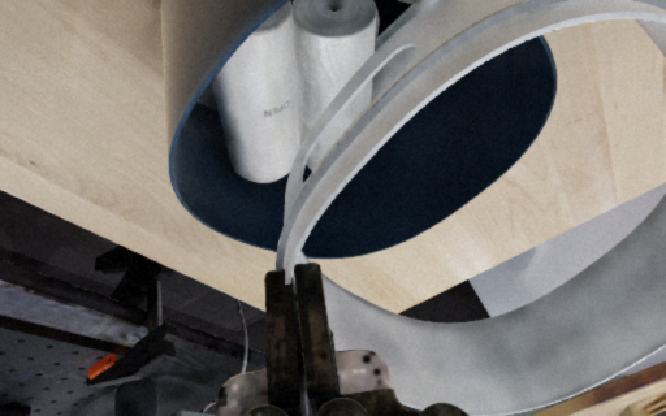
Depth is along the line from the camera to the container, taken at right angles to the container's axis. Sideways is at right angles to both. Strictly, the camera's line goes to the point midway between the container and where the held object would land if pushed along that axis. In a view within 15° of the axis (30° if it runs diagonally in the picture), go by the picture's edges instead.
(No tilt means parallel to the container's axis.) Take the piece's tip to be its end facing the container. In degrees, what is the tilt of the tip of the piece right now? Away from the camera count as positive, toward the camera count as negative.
+17°

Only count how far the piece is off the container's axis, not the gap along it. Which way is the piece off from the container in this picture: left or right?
right
